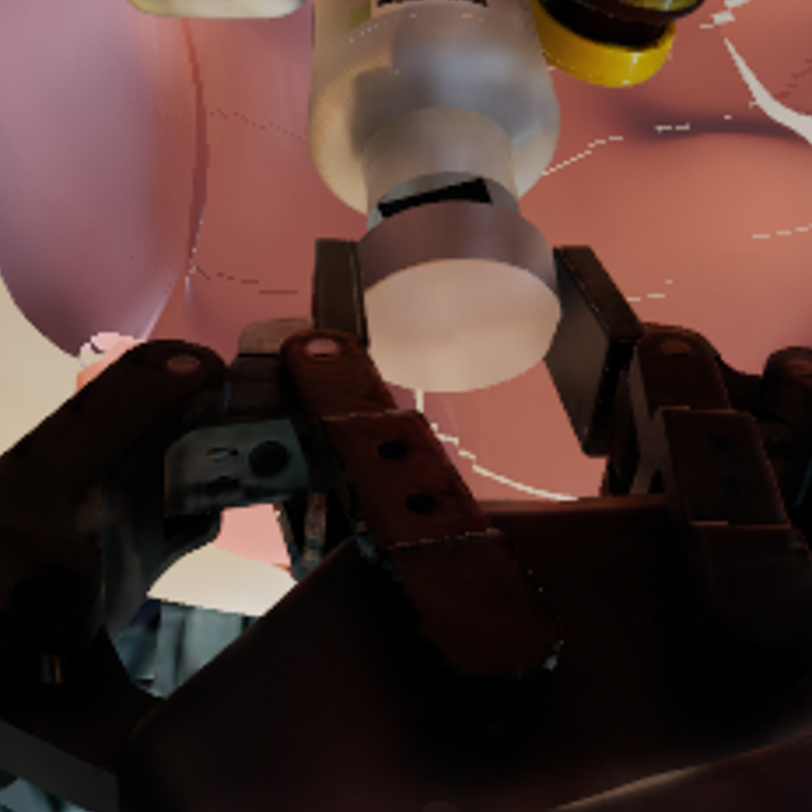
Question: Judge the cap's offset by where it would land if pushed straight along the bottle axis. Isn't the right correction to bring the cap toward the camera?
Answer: No

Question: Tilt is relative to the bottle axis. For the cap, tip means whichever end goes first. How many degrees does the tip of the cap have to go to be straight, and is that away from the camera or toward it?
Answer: 4°, toward the camera
